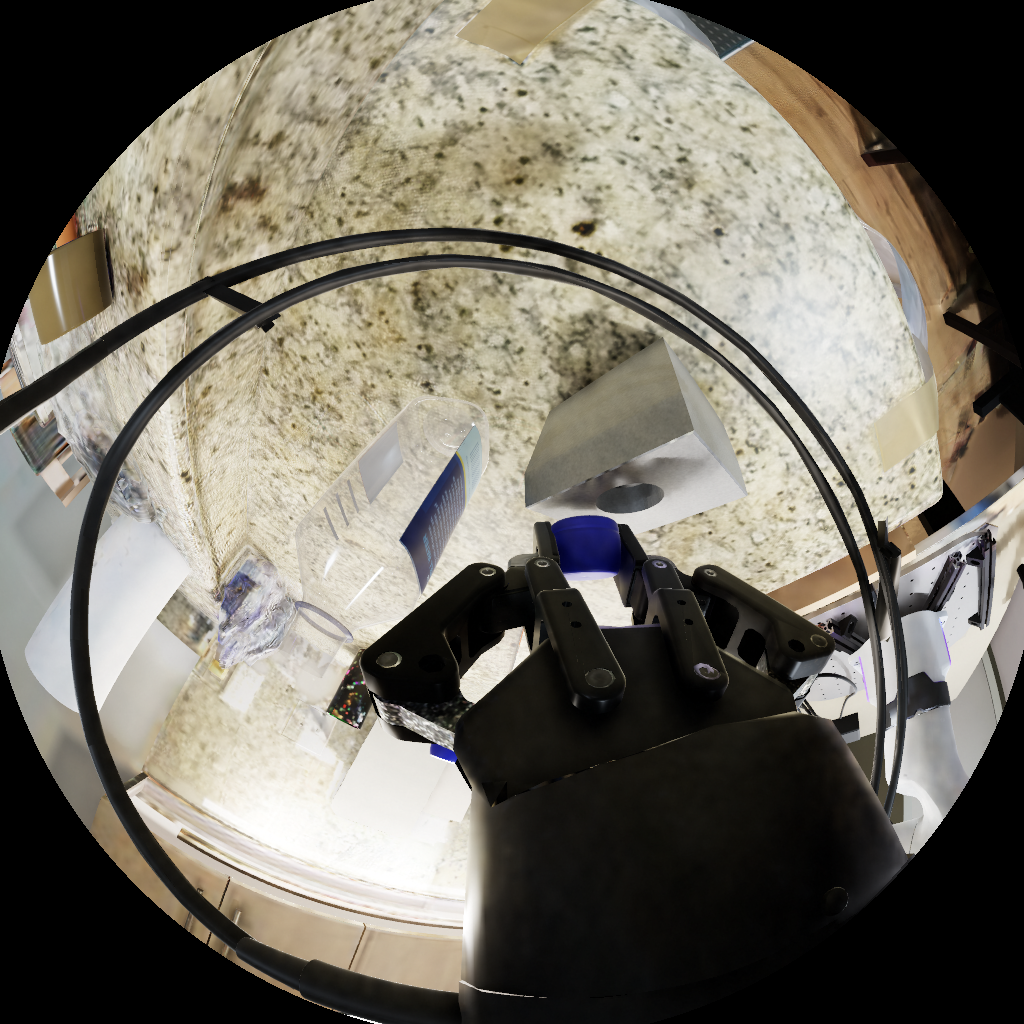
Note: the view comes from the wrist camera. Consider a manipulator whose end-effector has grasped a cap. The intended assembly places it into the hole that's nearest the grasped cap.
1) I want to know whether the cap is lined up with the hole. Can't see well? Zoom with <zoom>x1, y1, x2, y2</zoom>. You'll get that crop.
<zoom>420, 370, 720, 670</zoom>
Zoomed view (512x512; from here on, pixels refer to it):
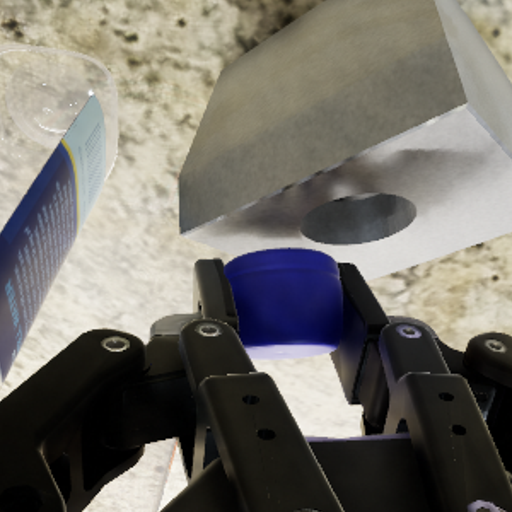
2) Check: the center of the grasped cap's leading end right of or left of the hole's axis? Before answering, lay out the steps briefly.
Leading end at x=279, y=263, hole at x=358, y=221
Gap along the axis ≈ 9.9 mm
Pushed straight in, it lands at x=276, y=228
Its miss has a component of 82.6 px left
Scale that way ≈ 3.74 px/mm
Offset = 82.6 / 3.74 = 22.1 mm
Answer: Left
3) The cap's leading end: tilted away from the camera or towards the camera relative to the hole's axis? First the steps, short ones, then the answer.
Leading end at x=279, y=263
20 mm back along its center line: x=283, y=339
If it were straight, that would be at x=285, y=338
The difference has a component of 1.7 px away from the camera
At about 1.01 px/mm, that's 1.7 / 1.01 = 1.7 mm
Its rear end leans asin(1.7 / 20) = 5° that way, so its leading end points towards the camera
Answer: Towards
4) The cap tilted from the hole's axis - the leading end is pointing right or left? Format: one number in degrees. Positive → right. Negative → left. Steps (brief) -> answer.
Leading end at x=279, y=263
20 mm back along its center line: x=283, y=339
If it were straight, that would be at x=285, y=338
The difference has a component of 2.2 px left
At about 3.98 px/mm, that's 2.2 / 3.98 = 0.6 mm
Its rear end leans asin(0.6 / 20) = 2° that way, so its leading end points right
Answer: +2
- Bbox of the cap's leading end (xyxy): [222, 245, 335, 278]
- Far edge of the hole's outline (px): x=358, y=244
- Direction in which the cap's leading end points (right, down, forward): [-0.01, -0.95, 0.32]
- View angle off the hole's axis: 66 deg
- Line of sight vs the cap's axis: 74 deg
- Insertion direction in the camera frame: [-0.01, -0.92, 0.40]
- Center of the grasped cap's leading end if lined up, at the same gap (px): x=363, y=256
